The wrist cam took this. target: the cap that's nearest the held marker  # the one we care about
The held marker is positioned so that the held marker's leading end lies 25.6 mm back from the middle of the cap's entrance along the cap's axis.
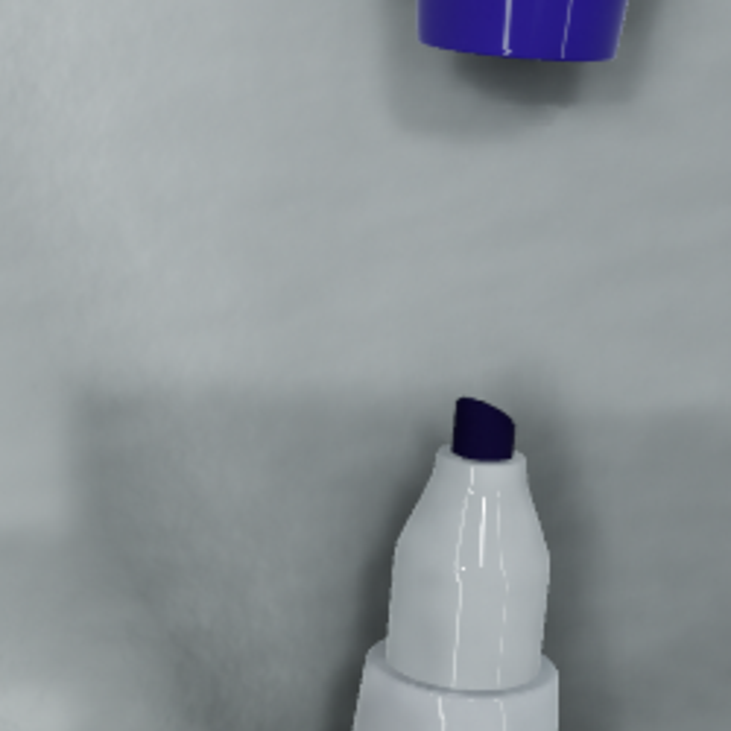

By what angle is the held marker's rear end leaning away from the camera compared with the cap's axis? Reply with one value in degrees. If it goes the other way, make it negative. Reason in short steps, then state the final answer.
Leading end at [480, 395]
20 mm back along its center line: [456, 644]
If it were straight, that would be at [455, 642]
The difference has a component of 1.8 px closer to the camera
At about 4.56 px/mm, that's 1.8 / 4.56 = 0.4 mm
Its rear end leans asin(0.4 / 20) = 1° that way, so its leading end points farther from the camera
Answer: -1
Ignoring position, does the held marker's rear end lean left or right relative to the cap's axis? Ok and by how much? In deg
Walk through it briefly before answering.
Leading end at [480, 395]
20 mm back along its center line: [456, 644]
If it were straight, that would be at [455, 642]
The difference has a component of 1.4 px right
At about 12.83 px/mm, that's 1.4 / 12.83 = 0.1 mm
Its rear end leans asin(0.1 / 20) = 0° that way
Answer: 0°
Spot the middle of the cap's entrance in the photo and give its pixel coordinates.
[516, 49]
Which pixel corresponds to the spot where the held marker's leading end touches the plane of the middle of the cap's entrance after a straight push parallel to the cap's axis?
[514, 51]
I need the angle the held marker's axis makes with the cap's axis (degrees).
1
